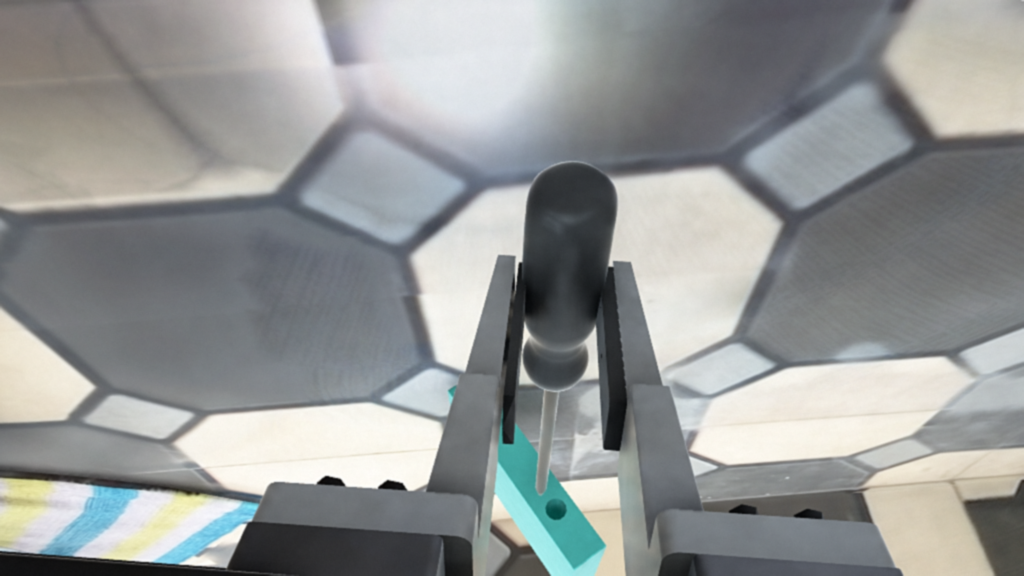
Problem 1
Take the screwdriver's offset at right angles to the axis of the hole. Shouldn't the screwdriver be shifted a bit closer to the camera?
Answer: No
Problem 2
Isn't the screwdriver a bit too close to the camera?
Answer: Yes
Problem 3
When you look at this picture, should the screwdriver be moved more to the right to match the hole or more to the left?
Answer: right
